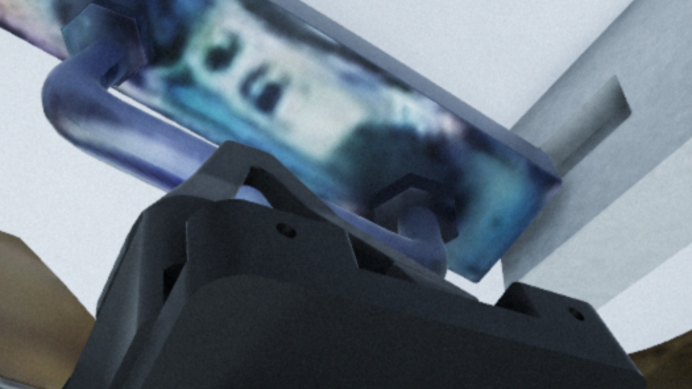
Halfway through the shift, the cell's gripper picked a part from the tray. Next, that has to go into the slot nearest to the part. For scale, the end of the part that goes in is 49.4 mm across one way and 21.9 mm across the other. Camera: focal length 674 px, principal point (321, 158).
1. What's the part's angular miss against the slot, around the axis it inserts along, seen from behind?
13 degrees counterclockwise

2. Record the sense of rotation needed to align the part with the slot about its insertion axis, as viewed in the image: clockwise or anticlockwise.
clockwise

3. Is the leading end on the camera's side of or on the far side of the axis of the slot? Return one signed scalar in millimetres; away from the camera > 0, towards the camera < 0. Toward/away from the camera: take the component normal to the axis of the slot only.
+0.5

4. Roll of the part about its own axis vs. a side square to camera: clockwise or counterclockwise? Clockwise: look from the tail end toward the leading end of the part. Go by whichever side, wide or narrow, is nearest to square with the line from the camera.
clockwise

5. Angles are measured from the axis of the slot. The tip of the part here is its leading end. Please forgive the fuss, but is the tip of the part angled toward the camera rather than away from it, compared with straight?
Yes

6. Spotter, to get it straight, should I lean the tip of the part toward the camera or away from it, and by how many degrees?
Away from the camera, 5°

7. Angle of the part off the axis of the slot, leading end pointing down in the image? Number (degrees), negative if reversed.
+1

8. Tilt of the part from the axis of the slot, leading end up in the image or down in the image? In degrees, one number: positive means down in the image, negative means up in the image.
+1

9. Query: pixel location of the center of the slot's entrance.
(569, 144)

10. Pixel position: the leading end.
(515, 220)

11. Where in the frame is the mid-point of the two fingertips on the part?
(232, 179)

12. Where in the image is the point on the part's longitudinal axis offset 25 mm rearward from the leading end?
(456, 188)

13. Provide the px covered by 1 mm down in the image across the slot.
2.9

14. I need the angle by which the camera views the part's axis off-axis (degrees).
66

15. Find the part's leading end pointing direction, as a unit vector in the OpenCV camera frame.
[0.87, 0.47, 0.14]

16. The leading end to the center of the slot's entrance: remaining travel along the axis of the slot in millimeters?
2.8 mm

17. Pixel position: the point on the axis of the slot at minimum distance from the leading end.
(562, 140)

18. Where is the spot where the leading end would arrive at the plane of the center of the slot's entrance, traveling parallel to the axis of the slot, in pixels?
(521, 224)
